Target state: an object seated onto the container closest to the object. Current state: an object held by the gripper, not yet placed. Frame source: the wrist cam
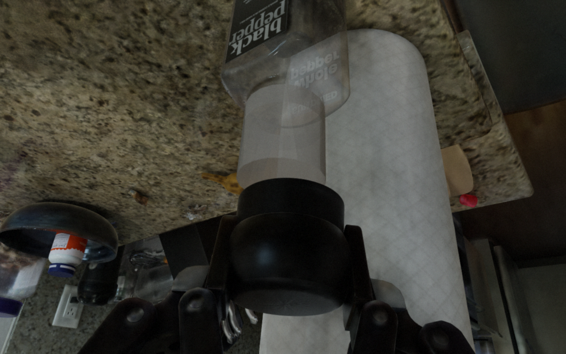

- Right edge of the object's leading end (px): [343, 209]
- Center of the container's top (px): [280, 181]
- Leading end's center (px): [290, 206]
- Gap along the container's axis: 13 mm
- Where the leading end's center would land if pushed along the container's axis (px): [291, 181]
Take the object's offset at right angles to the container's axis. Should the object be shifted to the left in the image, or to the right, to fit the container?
It should be shifted to the left.
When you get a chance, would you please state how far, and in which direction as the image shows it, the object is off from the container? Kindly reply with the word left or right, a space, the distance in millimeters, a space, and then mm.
right 5 mm
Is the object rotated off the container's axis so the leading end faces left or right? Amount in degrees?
1° right
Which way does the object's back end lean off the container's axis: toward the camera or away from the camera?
Toward
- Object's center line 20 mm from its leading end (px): [288, 248]
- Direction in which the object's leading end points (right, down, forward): [0.07, -0.84, 0.55]
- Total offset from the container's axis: 5 mm
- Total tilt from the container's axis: 4°
